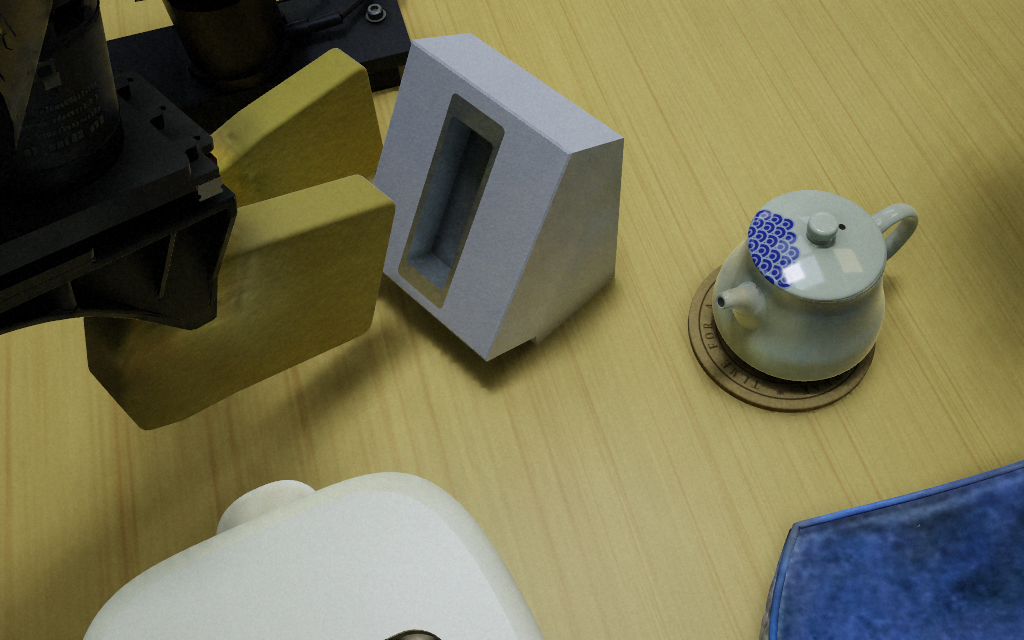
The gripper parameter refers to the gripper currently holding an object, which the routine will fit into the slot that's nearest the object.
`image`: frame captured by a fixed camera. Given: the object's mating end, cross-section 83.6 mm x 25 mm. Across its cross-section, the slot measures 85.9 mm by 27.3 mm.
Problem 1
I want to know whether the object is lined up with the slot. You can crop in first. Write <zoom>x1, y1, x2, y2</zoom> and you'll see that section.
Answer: <zoom>90, 0, 720, 630</zoom>
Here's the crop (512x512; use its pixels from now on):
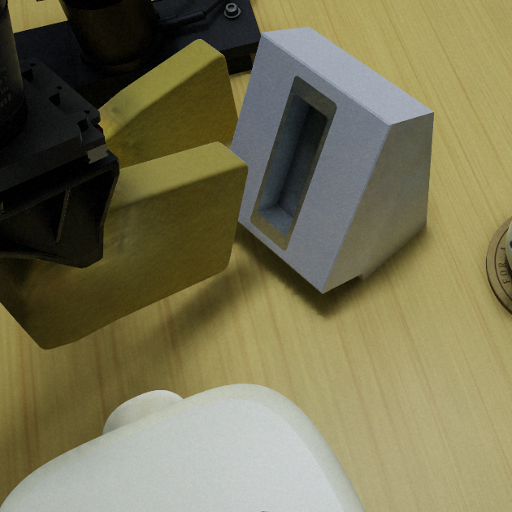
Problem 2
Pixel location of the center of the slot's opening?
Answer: (290, 168)
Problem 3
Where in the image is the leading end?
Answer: (226, 207)
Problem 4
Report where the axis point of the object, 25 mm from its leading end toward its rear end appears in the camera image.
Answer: (193, 220)
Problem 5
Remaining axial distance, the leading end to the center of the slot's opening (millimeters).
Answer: 29.3 mm
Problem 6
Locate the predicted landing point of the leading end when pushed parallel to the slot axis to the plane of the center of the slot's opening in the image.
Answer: (260, 195)
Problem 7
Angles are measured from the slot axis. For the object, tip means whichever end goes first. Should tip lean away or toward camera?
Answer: away
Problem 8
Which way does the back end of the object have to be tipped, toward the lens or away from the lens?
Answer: Toward the lens
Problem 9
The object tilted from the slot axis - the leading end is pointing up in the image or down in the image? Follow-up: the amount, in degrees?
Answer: Up, 2 deg
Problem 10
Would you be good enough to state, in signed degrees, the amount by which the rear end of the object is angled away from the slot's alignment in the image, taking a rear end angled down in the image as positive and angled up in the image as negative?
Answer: +2°
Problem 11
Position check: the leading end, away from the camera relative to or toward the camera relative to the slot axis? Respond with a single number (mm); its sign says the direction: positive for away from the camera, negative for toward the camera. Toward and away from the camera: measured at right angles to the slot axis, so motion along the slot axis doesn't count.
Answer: +32.4
